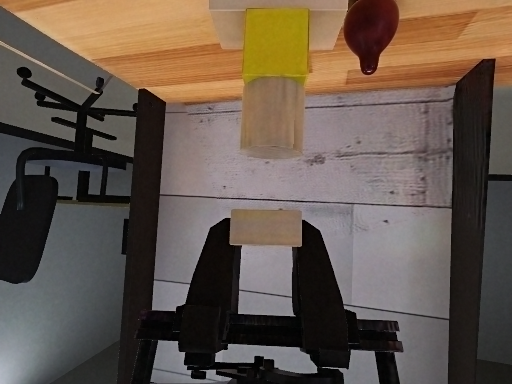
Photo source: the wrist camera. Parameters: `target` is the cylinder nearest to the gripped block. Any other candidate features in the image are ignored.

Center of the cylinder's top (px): (270,154)
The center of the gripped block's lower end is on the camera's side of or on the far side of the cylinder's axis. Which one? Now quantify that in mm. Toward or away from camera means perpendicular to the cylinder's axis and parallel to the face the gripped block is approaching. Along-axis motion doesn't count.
Can't tell exactly from this view: somewhere between 5 mm to the camera's side and 5 mm to the far side. A closer look or another angle would help.
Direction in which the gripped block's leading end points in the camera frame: [0.03, -0.98, 0.20]
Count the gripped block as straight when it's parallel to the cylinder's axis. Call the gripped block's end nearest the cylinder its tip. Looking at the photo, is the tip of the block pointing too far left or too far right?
It's pointing too far left.
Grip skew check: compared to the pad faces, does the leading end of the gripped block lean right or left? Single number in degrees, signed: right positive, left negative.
0.0
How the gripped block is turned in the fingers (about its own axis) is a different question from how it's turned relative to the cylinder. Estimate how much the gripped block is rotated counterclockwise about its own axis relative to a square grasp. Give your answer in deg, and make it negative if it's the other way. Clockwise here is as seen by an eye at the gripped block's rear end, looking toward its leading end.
0.4
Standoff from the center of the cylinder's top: 28 mm
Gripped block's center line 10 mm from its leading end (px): (266,235)
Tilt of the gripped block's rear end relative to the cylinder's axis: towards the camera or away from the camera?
Towards
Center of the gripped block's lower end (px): (266,213)
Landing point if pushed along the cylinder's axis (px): (269,154)
